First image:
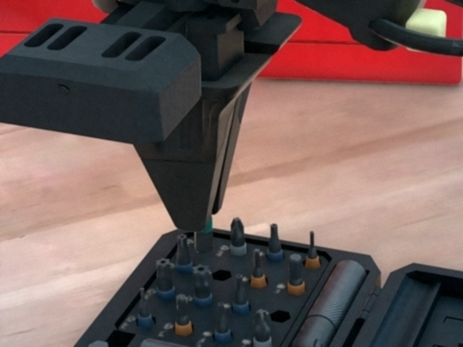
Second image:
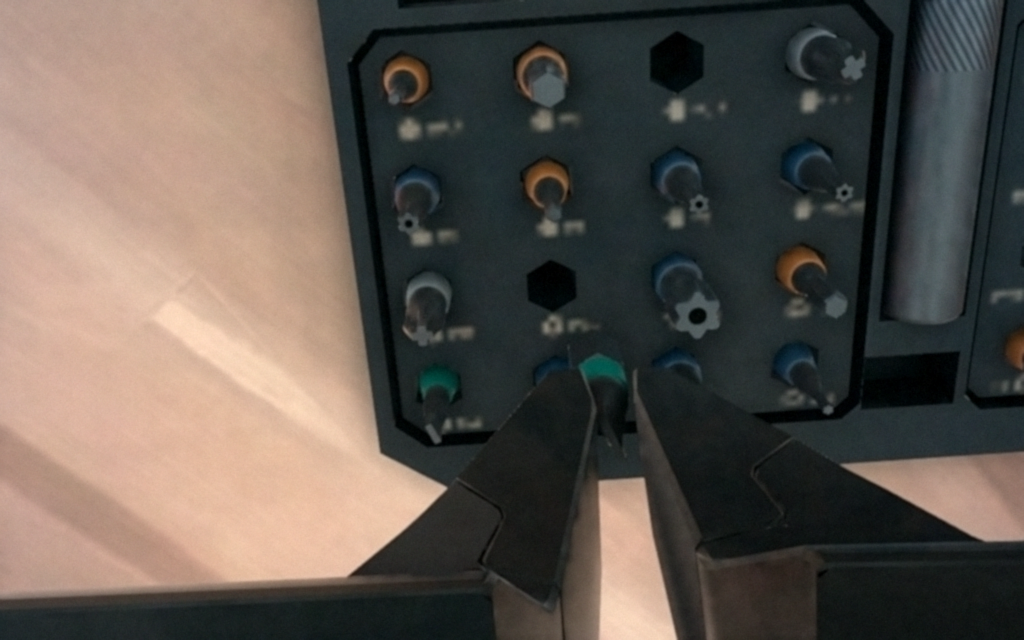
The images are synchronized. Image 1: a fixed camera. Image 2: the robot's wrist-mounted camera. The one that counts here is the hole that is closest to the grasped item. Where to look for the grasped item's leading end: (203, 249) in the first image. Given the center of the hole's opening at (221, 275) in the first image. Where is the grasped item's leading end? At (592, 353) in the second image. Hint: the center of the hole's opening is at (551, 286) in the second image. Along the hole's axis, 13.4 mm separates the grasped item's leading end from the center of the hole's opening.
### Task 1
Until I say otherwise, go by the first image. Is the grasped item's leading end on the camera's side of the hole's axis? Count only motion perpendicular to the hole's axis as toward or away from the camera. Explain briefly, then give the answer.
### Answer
The first image: leading end at (203, 249), hole at (221, 275)
The second image: leading end at (592, 353), hole at (551, 286)
Let g be the gap along the axis, d the offset away from the first image's camera, and s the offset to the right in the first image
s ≈ -6.2 mm
In the first image it looks 10.0 mm out along the axis: 0.83 g + 0.56 d = 10.0
In the second image it looks 3.7 mm across the axis (right is positive): -0.95 d - 0.3 s = 3.7
Solving: g = 13.4 mm, d = -1.9 mm
Answer: Yes
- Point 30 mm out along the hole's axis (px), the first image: (217, 207)
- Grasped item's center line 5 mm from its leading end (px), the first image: (203, 238)
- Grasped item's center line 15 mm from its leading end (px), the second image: (603, 399)
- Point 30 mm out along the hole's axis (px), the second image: (568, 378)
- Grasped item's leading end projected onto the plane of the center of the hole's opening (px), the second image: (582, 314)
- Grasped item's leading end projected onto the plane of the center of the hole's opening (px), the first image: (205, 279)

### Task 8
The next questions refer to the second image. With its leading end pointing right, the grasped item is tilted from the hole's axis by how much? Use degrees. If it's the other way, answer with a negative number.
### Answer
0

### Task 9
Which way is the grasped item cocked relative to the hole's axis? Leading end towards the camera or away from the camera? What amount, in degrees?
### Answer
4° away

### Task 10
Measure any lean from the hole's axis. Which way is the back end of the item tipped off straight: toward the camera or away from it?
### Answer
The back end is tipped toward the camera.
